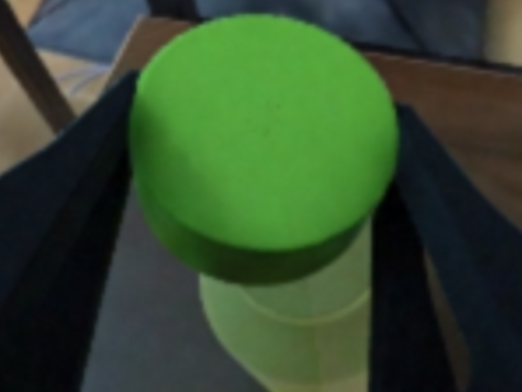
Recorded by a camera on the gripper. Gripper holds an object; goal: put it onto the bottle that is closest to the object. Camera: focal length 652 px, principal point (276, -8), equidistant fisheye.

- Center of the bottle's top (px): (304, 238)
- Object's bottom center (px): (255, 173)
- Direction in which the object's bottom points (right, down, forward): [-0.11, 0.66, 0.75]
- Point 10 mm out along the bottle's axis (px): (302, 226)
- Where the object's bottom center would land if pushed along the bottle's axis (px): (274, 235)
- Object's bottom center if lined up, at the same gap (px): (293, 177)

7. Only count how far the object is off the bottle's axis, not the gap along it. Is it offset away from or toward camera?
Away

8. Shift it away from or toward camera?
Toward

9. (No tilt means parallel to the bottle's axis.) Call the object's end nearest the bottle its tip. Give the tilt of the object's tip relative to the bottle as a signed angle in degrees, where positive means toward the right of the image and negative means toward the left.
-12°

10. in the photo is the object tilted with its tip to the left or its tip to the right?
left
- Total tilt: 12 degrees
